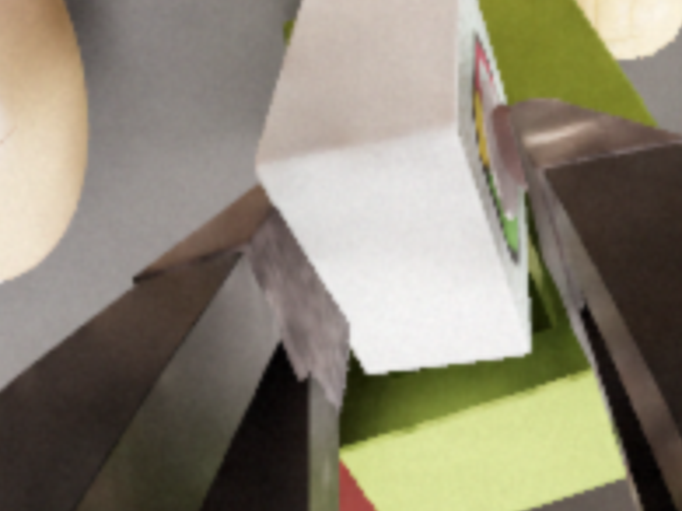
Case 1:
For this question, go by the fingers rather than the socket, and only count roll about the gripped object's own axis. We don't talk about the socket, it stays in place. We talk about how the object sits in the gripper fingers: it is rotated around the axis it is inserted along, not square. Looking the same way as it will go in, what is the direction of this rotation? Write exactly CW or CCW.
CW

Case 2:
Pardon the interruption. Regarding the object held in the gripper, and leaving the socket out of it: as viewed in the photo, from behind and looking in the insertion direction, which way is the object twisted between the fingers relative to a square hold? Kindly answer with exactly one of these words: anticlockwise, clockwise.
clockwise

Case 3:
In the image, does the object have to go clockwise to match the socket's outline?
No.

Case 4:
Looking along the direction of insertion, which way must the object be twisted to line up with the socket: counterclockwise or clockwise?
counterclockwise

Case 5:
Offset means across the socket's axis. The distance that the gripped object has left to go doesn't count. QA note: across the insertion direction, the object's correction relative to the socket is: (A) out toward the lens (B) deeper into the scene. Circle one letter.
B

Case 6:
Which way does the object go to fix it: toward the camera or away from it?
Away from the camera, 5.4 mm.

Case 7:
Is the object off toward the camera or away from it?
toward
